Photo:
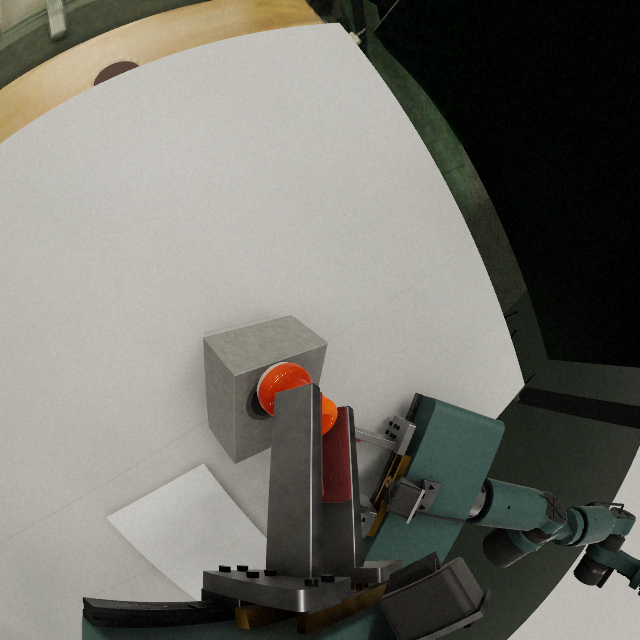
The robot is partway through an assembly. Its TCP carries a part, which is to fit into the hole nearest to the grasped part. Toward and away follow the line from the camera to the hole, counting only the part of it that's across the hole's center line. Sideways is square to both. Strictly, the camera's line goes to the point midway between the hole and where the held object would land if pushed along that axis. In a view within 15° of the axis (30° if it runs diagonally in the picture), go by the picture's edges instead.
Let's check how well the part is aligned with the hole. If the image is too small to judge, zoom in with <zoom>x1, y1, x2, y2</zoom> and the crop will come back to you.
<zoom>220, 320, 370, 470</zoom>
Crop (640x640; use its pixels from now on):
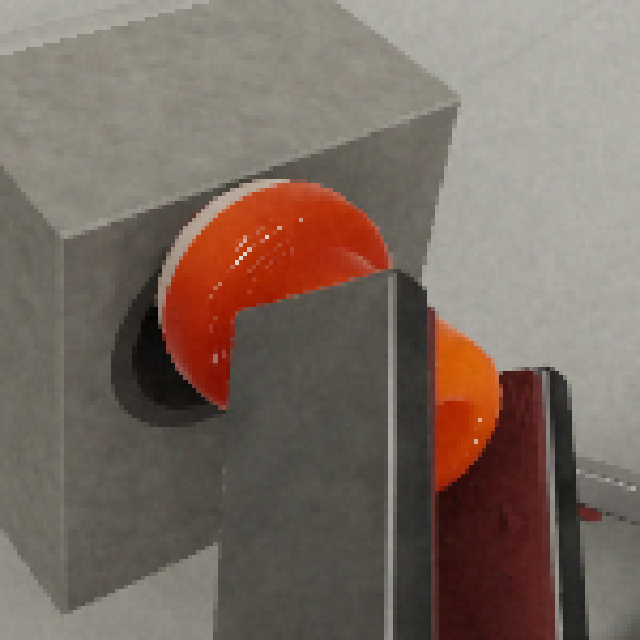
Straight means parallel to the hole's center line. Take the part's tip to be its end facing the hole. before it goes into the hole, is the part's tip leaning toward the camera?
no
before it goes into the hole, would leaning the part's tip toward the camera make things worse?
no
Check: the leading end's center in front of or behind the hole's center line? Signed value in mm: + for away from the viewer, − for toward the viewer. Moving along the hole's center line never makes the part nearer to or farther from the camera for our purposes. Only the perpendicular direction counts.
-11
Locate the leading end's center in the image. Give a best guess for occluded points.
(240, 267)
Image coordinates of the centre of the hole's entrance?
(230, 319)
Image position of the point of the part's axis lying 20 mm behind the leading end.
(346, 357)
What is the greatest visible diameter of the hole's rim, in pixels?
228 px
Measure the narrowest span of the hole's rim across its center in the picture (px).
132 px
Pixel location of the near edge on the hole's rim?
(180, 270)
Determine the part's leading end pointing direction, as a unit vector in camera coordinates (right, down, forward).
[-0.62, -0.31, 0.72]
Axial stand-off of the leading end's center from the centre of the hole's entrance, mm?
4 mm
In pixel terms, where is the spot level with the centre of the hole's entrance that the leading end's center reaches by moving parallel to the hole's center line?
(222, 248)
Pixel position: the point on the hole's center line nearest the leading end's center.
(248, 338)
